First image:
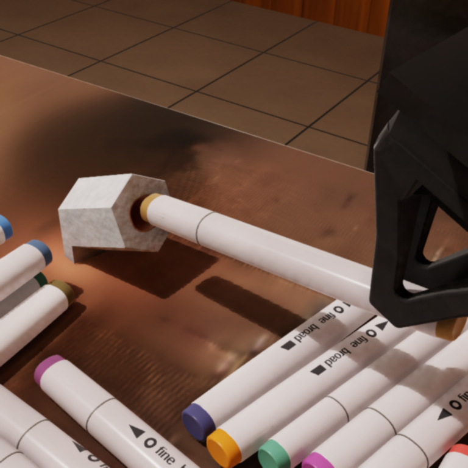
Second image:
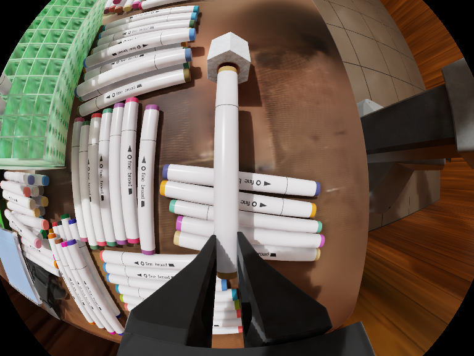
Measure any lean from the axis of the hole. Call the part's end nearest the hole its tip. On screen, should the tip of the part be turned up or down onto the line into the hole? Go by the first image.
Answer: down
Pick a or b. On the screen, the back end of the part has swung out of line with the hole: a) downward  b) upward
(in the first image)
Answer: a
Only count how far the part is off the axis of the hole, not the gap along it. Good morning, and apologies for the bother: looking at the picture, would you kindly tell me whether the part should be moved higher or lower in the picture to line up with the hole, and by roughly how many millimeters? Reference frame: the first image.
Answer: Lower, by 3.1 mm
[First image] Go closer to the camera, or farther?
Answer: Farther.
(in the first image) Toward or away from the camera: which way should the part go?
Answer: Away from the camera
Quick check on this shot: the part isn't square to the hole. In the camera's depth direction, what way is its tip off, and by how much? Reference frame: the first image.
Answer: Toward the camera, 8°
